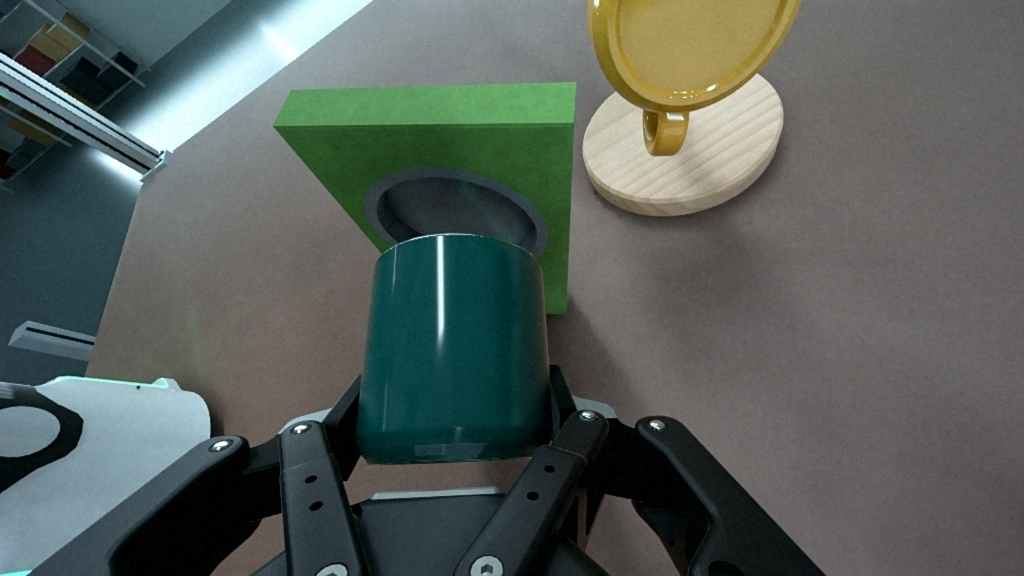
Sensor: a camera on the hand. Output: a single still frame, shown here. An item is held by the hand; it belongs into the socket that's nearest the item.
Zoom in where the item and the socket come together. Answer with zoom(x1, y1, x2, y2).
zoom(210, 26, 760, 576)
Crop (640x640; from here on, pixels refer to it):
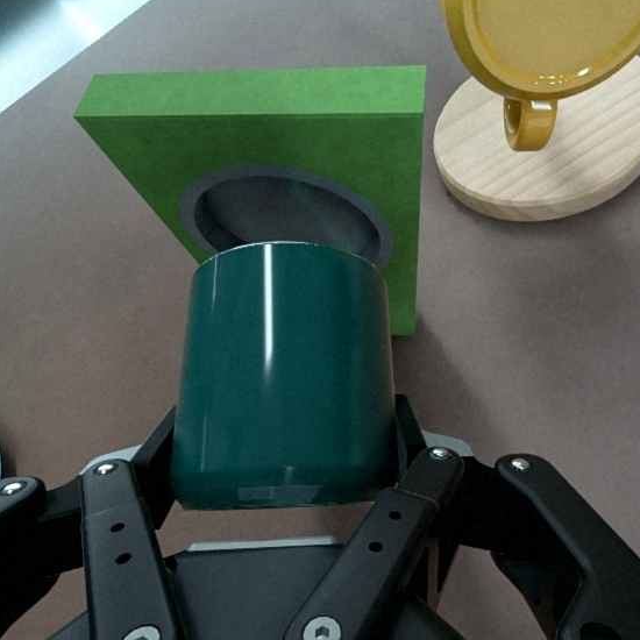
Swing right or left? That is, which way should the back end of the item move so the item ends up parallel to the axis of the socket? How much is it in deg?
8° left
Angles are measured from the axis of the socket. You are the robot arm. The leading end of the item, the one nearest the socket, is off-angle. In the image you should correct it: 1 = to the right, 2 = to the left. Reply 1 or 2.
1
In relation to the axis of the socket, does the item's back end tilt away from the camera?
no
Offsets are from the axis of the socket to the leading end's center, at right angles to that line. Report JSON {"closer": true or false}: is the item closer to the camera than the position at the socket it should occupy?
{"closer": true}
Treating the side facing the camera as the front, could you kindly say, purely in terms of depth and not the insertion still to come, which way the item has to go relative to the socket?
Toward the back
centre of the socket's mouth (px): [288, 238]
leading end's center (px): [291, 293]
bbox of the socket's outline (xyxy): [194, 175, 380, 281]
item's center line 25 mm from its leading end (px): [290, 356]
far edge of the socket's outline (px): [281, 278]
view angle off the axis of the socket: 59°
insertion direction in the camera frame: [0.11, -0.91, 0.41]
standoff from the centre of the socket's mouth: 26.7 mm
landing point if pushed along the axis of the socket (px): [302, 233]
